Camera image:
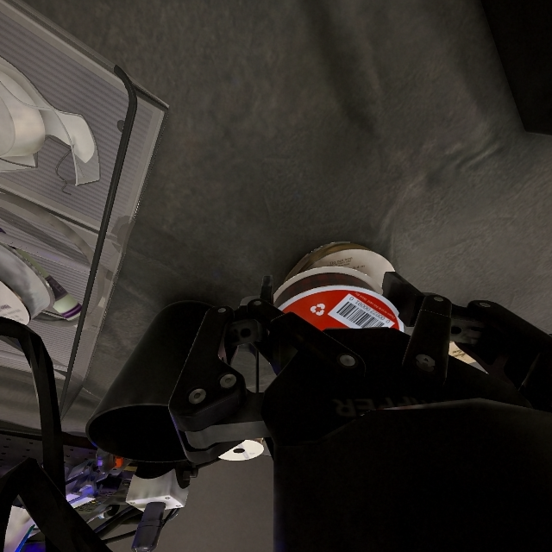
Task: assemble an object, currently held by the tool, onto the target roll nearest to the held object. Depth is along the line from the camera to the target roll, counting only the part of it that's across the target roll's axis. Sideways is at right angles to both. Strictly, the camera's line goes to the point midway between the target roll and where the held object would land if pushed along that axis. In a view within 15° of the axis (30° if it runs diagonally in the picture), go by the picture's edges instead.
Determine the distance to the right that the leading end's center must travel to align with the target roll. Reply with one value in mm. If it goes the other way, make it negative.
8.0

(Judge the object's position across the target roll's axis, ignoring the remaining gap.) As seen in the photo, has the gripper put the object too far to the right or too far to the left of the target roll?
It has put it too far to the left.

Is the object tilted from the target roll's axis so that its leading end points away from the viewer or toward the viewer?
Away

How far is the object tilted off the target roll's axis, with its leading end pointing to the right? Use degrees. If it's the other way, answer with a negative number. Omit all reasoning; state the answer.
4

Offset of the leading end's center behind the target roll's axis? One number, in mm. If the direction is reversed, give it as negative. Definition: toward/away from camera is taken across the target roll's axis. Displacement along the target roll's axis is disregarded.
-4.3

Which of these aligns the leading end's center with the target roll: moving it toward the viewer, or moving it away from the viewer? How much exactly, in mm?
4.3 mm away
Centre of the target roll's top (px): x=327, y=302
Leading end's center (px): x=325, y=320
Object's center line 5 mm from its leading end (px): x=326, y=324
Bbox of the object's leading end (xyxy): [264, 266, 388, 362]
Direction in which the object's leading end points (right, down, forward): [0.02, -0.47, 0.88]
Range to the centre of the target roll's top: 20.3 cm
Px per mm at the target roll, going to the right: 1.1
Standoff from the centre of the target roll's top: 24.0 mm
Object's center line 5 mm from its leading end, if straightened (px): x=327, y=325
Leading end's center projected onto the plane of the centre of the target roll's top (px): x=318, y=302
